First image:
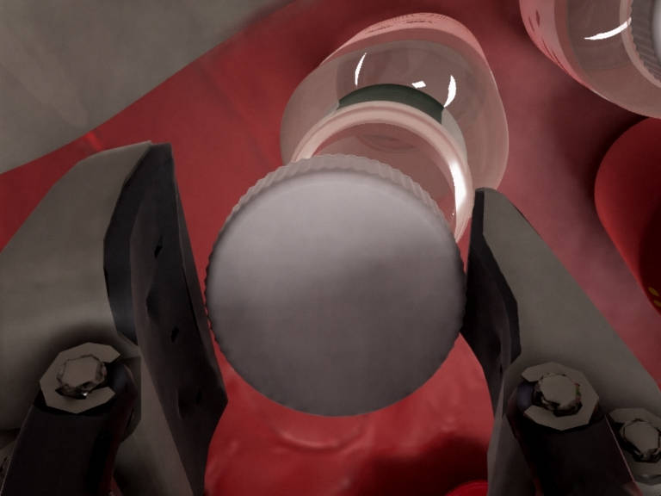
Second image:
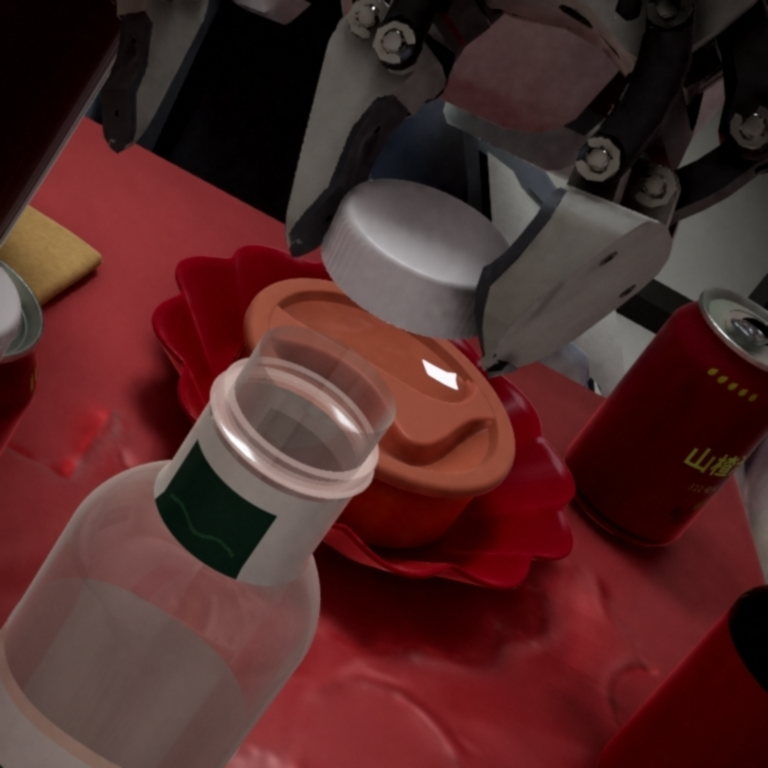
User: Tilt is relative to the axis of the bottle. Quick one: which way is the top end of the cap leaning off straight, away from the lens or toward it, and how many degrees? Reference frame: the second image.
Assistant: Toward the lens, 3.5°
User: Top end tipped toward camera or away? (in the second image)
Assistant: toward
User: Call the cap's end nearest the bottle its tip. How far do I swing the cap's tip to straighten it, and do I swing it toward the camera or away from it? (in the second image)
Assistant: 3.5°, toward the camera
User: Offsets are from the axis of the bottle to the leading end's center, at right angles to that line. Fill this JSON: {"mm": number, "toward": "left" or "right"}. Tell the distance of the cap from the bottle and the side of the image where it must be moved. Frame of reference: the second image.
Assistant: {"mm": 2.8, "toward": "left"}
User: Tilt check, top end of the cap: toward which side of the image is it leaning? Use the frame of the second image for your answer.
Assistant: Left
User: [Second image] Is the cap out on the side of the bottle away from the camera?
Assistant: No
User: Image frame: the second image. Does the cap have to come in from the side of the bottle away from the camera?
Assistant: No
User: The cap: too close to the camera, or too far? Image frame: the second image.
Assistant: Too close
